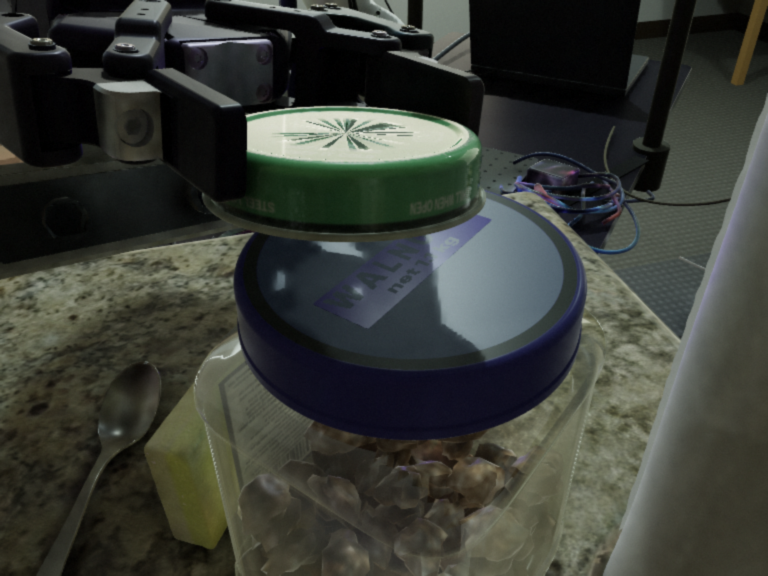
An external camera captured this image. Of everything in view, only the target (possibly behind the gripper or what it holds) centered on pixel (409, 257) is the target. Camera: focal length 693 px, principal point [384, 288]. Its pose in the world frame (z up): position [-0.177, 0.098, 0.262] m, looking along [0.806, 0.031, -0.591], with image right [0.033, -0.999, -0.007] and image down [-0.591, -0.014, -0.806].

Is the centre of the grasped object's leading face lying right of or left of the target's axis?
Left

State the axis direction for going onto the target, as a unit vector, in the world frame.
[0.00, 0.00, -1.00]

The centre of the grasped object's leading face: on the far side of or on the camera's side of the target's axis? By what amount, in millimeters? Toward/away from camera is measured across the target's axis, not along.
24.1 mm to the camera's side

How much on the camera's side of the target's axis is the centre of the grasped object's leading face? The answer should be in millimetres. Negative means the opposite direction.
24.1

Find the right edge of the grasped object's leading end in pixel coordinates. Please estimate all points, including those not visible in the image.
[484, 195]

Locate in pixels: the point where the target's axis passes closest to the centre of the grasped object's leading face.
[410, 152]

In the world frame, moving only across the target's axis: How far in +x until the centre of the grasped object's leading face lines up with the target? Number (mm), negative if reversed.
24.9

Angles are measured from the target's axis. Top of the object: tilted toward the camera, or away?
Away

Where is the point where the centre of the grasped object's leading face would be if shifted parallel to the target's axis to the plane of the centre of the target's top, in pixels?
[350, 302]

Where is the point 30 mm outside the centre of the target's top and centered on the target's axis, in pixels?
[410, 174]

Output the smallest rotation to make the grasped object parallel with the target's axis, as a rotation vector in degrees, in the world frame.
[-2, -11, 0]

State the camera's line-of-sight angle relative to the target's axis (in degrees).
56

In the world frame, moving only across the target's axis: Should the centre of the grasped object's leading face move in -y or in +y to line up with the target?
-y

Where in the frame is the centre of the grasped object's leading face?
[345, 192]
